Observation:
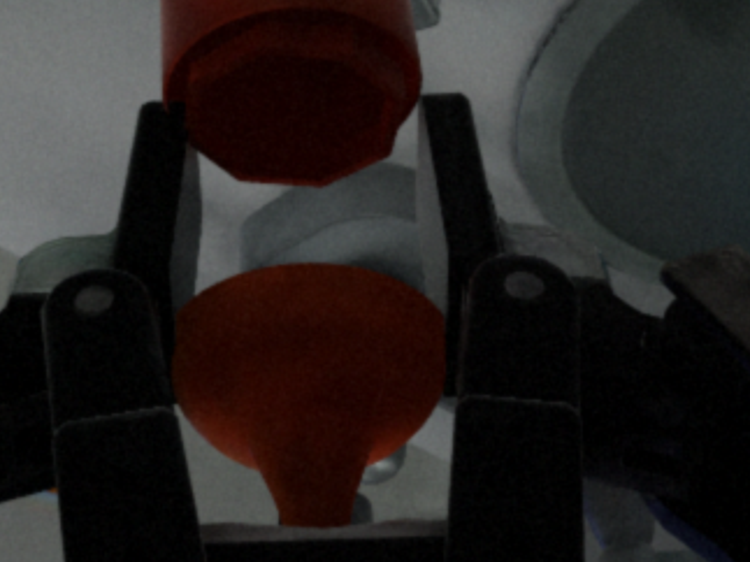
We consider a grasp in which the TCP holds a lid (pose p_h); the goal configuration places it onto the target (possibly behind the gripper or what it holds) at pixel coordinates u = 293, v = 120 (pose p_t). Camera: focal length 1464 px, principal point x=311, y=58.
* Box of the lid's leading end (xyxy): [164, 258, 452, 426]
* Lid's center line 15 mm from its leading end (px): x=307, y=456
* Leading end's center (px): x=308, y=348

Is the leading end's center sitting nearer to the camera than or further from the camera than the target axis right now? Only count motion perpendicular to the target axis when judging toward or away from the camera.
Further

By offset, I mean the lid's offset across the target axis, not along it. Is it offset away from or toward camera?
Away

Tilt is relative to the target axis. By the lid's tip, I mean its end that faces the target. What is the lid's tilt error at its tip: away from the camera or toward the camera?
The tip is off by 4° away from the camera.

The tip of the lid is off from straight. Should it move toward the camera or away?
toward
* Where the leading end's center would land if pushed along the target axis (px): x=306, y=173
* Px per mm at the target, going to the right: 7.7

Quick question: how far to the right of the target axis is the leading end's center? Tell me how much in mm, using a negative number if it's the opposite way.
2

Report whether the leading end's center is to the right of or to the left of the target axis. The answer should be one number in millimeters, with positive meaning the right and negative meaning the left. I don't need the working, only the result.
2
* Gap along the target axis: 27 mm
